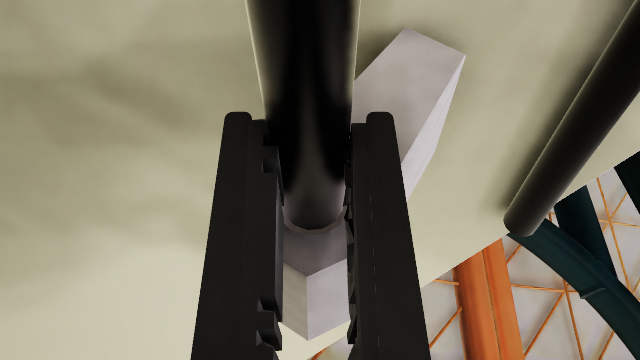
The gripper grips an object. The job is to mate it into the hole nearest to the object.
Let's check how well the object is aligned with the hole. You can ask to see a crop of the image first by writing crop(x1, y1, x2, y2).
crop(160, 0, 490, 330)
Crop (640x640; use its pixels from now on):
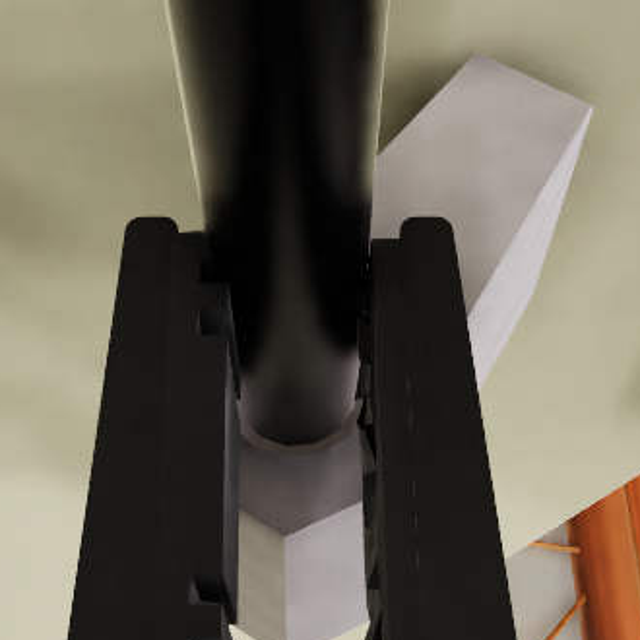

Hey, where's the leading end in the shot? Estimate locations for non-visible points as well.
(295, 387)

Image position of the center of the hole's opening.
(295, 391)

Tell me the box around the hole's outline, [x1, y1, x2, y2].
[223, 330, 366, 456]

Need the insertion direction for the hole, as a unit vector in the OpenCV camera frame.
[-0.01, 0.52, 0.86]

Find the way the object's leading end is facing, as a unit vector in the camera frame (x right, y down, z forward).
[0.01, 0.42, 0.91]

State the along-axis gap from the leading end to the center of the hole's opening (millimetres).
0.9 mm

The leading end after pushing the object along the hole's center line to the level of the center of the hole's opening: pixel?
(295, 392)

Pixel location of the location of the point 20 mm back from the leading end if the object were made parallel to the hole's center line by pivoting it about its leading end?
(295, 261)

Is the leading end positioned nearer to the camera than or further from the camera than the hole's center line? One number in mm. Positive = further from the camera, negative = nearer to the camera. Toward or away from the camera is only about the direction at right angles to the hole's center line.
-0.1

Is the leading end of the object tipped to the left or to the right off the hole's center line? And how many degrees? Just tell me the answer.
right, 1°

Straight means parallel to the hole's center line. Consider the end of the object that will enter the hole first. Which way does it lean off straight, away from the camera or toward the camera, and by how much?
Away from the camera, 6°

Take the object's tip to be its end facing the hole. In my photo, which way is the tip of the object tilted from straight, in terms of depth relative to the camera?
Away from the camera

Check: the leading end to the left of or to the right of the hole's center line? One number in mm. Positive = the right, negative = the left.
0.0
